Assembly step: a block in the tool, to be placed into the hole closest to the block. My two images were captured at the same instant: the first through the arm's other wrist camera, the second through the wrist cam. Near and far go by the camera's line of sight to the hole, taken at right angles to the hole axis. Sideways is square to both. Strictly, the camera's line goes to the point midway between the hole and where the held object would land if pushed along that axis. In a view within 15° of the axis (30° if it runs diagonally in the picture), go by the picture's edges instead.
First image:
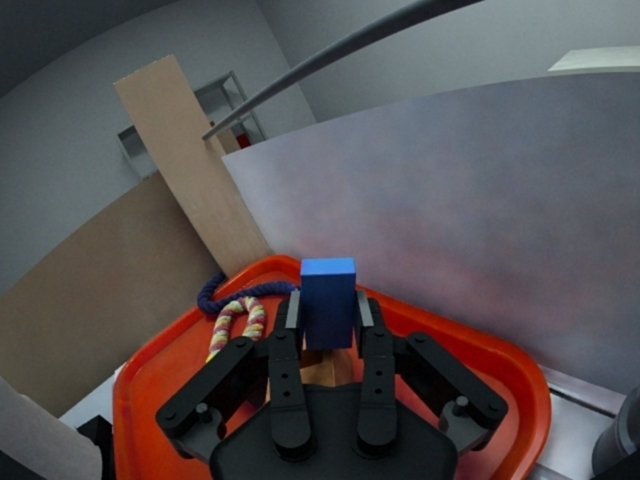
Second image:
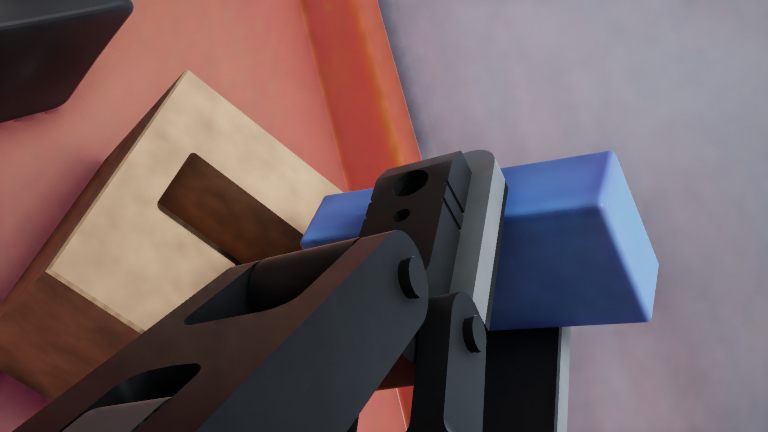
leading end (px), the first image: (329, 341)
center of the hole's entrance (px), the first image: (301, 359)
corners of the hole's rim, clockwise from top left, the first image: (282, 356), (322, 343), (322, 362), (280, 374)
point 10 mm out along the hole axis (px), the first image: (294, 350)
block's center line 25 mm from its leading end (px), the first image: (328, 313)
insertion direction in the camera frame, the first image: [0.42, 0.81, 0.42]
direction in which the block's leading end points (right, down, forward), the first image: [0.04, 0.87, 0.49]
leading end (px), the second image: (344, 268)
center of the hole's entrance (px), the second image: (237, 224)
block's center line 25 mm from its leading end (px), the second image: (450, 254)
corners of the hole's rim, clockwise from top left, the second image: (190, 149), (309, 239), (283, 299), (155, 206)
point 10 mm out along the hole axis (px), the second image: (263, 203)
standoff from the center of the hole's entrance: 5.9 mm
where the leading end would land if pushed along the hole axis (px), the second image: (327, 278)
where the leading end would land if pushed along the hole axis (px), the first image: (332, 346)
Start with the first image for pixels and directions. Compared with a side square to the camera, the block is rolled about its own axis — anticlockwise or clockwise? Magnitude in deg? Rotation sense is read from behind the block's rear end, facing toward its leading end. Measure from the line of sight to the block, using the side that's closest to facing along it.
clockwise, 0.3 deg
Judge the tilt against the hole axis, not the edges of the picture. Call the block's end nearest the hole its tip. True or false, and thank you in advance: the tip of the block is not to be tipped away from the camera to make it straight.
True
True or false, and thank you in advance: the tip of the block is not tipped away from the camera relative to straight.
False
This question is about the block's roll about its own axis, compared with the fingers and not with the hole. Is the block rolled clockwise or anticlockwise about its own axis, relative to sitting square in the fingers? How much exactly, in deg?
clockwise, 0.4 deg
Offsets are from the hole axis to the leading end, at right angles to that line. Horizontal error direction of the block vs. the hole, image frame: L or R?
R
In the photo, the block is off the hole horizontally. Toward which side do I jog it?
The left side
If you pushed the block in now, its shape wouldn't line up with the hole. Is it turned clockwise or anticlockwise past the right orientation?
It's turned clockwise past it.
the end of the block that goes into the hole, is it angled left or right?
left
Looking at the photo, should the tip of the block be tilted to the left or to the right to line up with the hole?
To the right.
